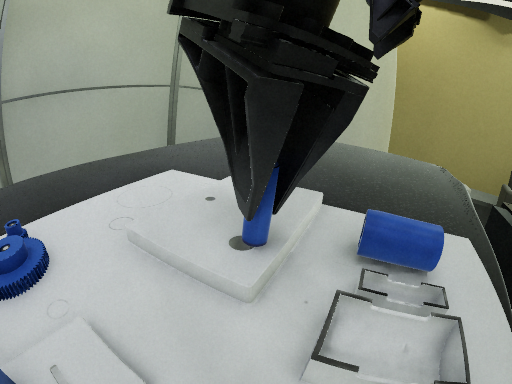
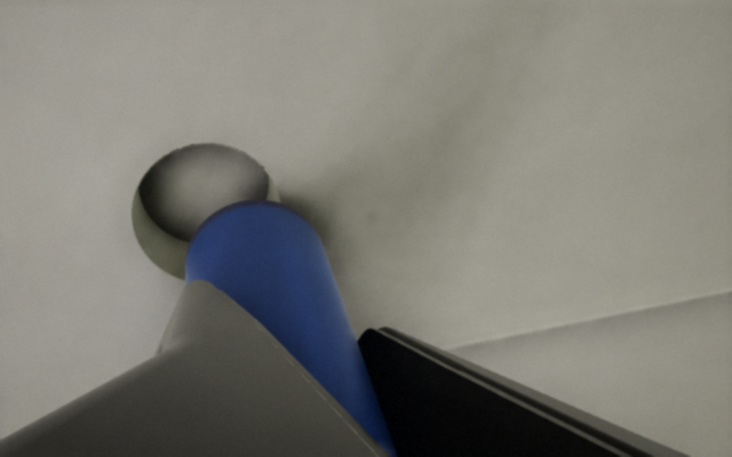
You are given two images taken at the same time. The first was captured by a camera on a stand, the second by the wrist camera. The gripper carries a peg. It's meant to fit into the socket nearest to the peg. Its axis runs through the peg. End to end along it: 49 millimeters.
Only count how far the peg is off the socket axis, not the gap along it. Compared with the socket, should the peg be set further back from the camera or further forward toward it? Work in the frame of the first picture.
Further forward
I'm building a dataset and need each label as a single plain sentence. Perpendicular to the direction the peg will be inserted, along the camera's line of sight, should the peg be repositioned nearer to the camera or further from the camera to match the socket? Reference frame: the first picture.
It should be repositioned nearer to the camera.
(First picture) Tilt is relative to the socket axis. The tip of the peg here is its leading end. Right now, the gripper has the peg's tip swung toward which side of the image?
Left
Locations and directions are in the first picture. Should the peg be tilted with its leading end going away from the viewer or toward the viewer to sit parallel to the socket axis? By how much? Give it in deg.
toward, 3°
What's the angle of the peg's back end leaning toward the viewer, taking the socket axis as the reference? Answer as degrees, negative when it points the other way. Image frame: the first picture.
3
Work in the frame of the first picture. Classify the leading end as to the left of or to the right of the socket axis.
right
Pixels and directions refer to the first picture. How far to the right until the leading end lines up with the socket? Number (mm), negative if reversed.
-7.4
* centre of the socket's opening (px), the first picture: (242,242)
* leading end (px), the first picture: (254,239)
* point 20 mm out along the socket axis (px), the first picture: (243,213)
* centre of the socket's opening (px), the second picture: (207,214)
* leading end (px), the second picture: (255,262)
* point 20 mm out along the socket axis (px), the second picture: (214,279)
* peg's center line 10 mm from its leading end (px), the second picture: (262,302)
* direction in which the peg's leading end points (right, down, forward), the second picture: [-0.19, -0.40, 0.90]
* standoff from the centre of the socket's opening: 2.0 mm
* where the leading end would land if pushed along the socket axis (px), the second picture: (254,256)
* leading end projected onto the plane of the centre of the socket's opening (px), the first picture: (254,242)
